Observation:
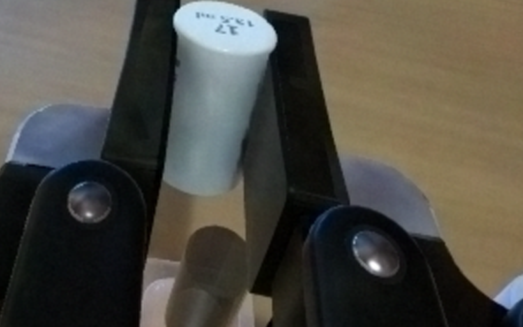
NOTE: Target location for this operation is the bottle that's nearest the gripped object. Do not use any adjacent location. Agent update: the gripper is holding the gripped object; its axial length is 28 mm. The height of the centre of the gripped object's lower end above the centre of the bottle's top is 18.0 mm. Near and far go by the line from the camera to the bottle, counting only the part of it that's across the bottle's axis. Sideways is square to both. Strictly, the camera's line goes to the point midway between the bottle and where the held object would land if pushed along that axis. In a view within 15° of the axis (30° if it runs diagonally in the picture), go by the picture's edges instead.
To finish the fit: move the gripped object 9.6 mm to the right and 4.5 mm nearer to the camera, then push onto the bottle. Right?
Not yet. Tilt the gripped object's top 3.7° to the right and 12.2° nearer to the camera, pivoting on its bottom. Then make that move, and push it straight on.
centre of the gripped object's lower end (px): (195, 159)
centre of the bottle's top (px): (219, 259)
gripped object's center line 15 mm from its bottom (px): (211, 88)
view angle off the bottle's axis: 30.5°
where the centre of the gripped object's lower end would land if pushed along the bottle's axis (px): (179, 216)
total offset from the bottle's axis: 10.6 mm
